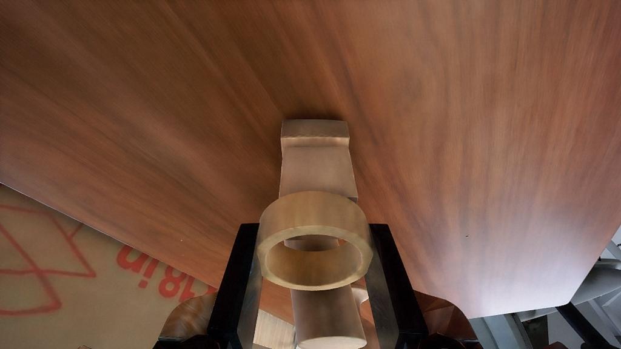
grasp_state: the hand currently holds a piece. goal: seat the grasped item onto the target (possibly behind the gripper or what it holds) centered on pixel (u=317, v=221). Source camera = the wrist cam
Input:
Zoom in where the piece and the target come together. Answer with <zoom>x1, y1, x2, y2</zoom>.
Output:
<zoom>260, 160, 440, 340</zoom>
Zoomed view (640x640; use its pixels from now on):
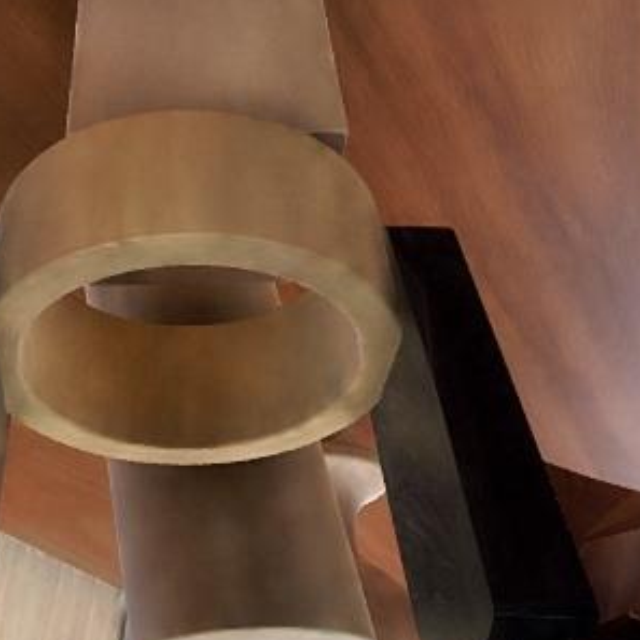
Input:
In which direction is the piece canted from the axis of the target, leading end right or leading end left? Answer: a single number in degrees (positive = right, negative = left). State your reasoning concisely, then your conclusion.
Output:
Leading end at [187, 238]
10 mm back along its center line: [189, 320]
If it were straight, that would be at [190, 324]
The difference has a component of 0.7 px left
At about 10.05 px/mm, that's 0.7 / 10.05 = 0.1 mm
Its rear end leans asin(0.1 / 10) = 1° that way, so its leading end points right
=> 1
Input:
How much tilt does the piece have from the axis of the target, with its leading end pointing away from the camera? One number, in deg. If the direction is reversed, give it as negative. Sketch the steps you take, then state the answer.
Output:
If it were straight, the piece would be seen about 57° from end-on
It's seen about 53° from end-on
Its rear end leans 57 - 53 = 4° toward the camera, so its leading end points away from the camera
=> 4
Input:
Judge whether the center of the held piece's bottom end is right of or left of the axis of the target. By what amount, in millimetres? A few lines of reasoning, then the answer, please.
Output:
Leading end at [187, 238], target at [204, 218]
Gap along the axis ≈ 2.5 mm
Pushed straight on, it lands at [187, 219]
Its miss has a component of 17.3 px left
Scale that way ≈ 9.13 px/mm
Offset = 17.3 / 9.13 = 1.9 mm
=> 1.9 mm left
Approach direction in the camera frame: [-0.02, -0.71, 0.71]
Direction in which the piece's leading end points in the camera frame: [-0.01, -0.66, 0.76]
